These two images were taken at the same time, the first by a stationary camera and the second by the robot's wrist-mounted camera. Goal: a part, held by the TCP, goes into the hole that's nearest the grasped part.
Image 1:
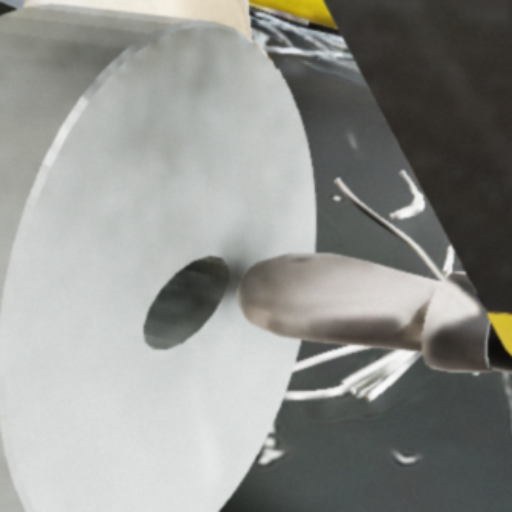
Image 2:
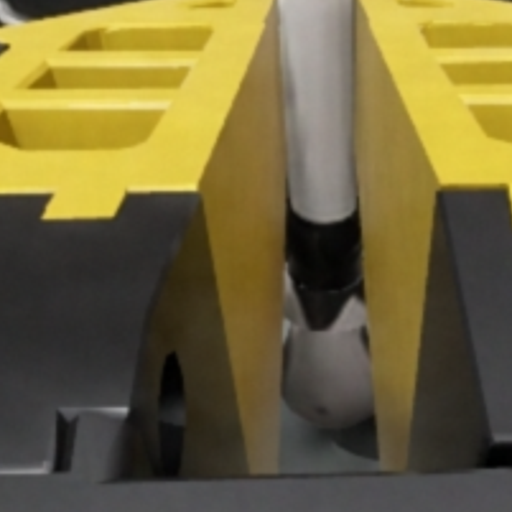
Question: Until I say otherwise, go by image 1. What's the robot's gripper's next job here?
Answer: Move the part 4 mm down in the image and 9 mm toward the camera. Then guide it straight in.
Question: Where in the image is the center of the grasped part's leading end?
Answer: [245, 283]
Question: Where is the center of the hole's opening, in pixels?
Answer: [188, 302]
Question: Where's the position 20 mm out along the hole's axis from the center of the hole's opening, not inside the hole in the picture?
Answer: [334, 334]
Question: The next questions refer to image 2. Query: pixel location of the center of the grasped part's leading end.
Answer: [332, 420]
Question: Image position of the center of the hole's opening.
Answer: [386, 438]
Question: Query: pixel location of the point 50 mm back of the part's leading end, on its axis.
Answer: [326, 171]
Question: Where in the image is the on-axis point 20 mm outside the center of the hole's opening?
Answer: [392, 357]
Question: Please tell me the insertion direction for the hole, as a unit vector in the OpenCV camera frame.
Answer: [-0.03, 0.58, 0.82]
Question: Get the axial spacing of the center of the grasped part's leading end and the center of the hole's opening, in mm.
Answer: 2 mm
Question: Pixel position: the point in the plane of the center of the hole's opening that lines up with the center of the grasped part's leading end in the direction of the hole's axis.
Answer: [332, 429]
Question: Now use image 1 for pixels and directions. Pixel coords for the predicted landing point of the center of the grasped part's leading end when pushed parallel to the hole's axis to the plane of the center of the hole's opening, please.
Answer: [229, 279]
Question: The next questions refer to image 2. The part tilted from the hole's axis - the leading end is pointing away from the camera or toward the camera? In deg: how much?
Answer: Away, 1°
